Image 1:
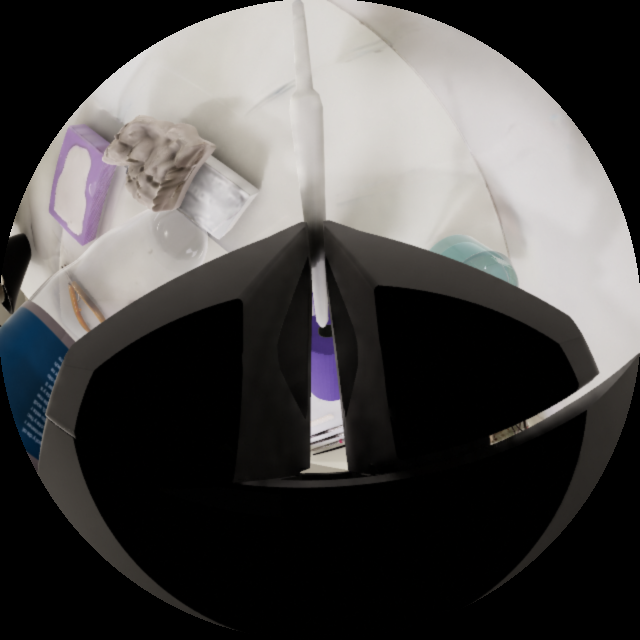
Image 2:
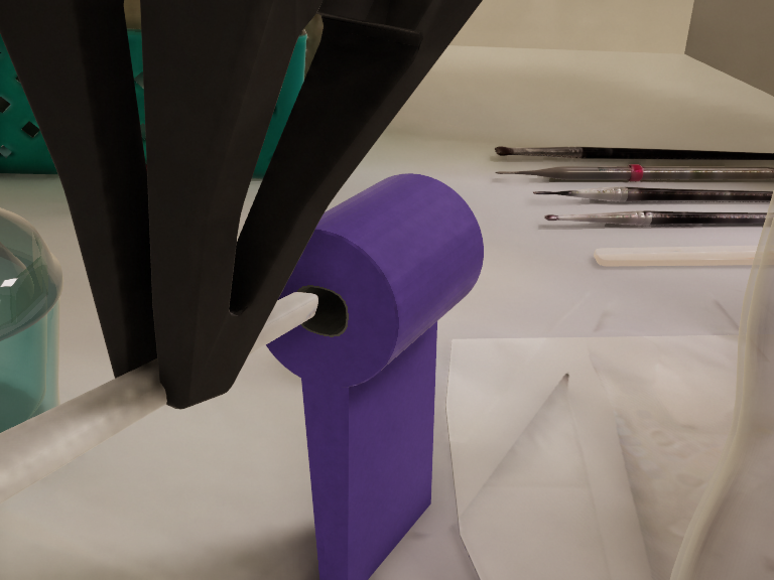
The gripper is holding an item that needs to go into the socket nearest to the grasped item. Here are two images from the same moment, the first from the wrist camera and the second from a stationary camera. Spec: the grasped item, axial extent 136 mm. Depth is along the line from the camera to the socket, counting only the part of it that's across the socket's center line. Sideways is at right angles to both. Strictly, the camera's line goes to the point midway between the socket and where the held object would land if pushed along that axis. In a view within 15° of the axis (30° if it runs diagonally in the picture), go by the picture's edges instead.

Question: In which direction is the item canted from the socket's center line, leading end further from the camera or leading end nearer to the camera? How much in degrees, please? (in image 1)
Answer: 5° further
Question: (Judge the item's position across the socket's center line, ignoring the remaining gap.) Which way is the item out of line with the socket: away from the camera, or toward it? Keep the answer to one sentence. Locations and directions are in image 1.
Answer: It is out of line toward the camera.
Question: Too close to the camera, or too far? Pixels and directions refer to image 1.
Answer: Too close.
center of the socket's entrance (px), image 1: (329, 330)
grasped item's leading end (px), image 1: (322, 325)
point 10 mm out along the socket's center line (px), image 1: (328, 316)
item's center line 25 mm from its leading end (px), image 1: (319, 282)
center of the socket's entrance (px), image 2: (320, 311)
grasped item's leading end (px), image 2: (312, 299)
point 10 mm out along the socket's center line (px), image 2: (295, 329)
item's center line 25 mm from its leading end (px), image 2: (240, 338)
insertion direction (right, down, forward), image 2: [0.43, -0.32, 0.84]
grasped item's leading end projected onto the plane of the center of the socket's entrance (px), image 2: (337, 283)
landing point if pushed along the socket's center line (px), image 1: (323, 340)
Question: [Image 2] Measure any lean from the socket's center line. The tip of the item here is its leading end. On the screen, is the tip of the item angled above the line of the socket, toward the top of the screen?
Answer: No
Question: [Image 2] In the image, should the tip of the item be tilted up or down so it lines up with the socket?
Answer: up
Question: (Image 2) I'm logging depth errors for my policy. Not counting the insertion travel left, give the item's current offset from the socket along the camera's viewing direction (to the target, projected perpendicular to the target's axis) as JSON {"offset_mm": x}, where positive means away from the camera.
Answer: {"offset_mm": -6.9}
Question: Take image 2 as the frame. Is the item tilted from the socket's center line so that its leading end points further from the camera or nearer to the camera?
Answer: further
